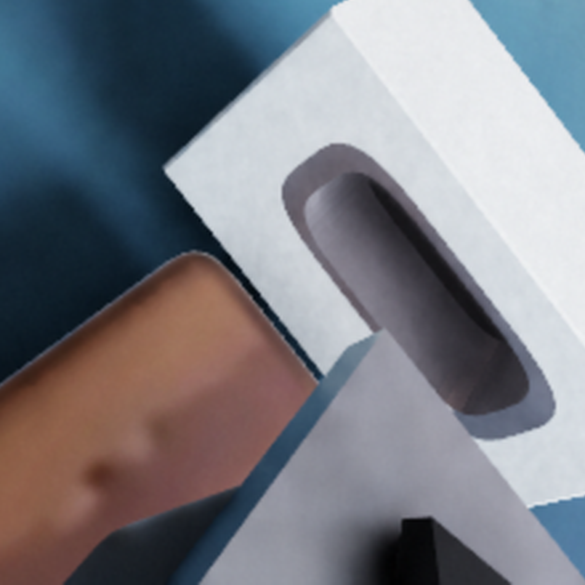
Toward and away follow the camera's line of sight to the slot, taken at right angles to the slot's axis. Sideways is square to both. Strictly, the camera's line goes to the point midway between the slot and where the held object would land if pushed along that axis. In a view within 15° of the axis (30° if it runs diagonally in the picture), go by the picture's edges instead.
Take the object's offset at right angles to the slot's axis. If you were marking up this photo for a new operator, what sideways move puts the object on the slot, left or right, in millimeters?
Right, 12 mm
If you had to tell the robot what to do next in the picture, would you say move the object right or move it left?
I'd say move it right.
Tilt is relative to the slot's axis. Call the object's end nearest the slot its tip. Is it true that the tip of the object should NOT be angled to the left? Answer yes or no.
no
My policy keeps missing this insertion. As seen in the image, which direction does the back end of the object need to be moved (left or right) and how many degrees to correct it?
Right, 1.8 degrees
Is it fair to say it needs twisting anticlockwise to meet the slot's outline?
Yes
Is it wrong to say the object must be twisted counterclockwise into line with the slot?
No
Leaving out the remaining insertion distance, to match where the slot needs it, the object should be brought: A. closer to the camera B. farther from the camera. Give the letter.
A
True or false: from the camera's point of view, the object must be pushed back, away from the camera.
False
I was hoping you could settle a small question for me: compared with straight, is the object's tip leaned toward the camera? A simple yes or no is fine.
Yes
